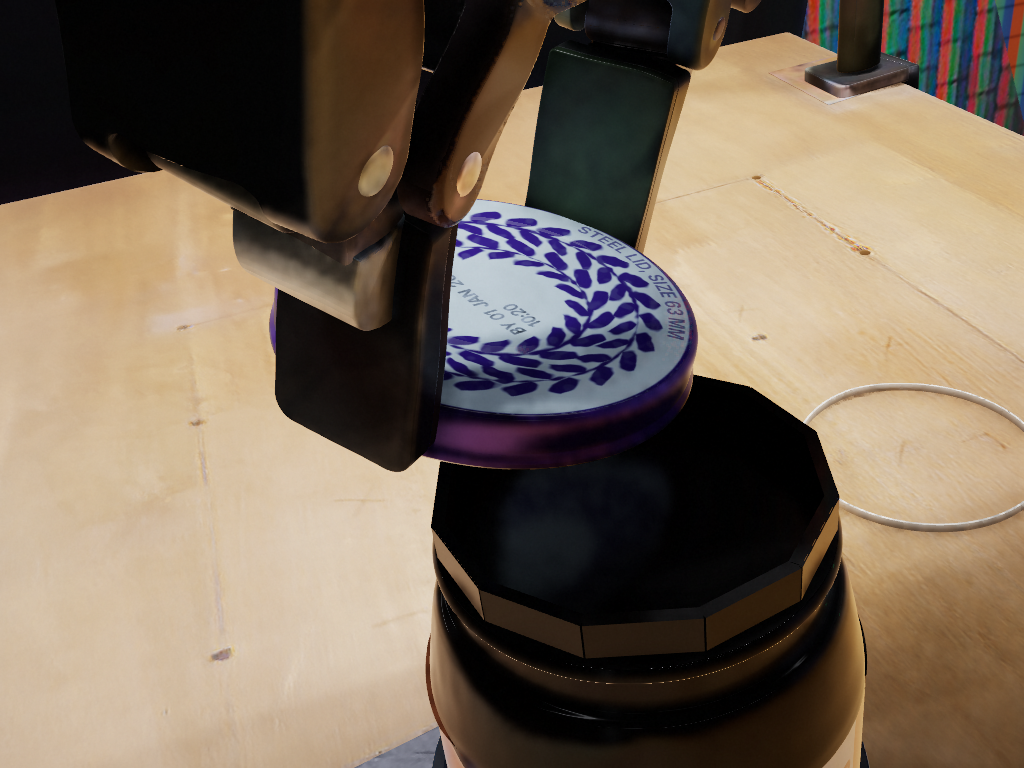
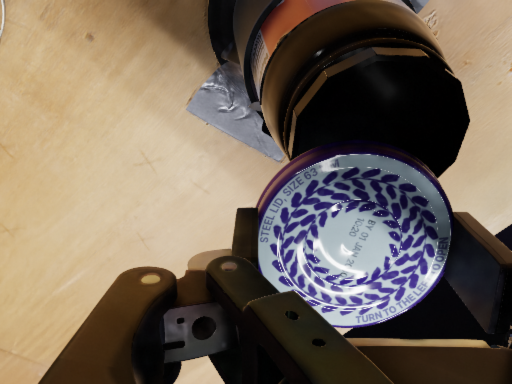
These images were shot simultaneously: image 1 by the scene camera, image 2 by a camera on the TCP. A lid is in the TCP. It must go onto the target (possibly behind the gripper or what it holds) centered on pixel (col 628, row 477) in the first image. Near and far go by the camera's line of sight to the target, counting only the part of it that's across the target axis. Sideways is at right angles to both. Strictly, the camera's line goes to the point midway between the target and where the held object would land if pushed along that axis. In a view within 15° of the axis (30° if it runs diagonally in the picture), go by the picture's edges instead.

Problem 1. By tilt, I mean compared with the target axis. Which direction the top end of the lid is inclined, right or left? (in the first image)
It is inclined to the right.
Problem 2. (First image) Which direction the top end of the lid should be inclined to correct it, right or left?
It should be inclined to the left.
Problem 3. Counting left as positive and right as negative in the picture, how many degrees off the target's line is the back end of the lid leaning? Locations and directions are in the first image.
-15°
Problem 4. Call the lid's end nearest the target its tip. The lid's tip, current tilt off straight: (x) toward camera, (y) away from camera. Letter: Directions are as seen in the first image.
y
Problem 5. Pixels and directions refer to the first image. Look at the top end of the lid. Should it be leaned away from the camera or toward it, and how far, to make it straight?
Away from the camera, 2 degrees
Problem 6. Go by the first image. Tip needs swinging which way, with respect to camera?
Toward the camera.
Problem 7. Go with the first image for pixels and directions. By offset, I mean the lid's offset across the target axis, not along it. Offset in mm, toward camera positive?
-23 mm
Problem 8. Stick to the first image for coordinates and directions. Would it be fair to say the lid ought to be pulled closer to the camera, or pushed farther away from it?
pulled
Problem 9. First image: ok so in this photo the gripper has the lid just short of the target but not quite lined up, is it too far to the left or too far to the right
too far to the left
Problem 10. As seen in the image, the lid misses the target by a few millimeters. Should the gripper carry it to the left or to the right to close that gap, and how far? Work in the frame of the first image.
To the right, 19 mm
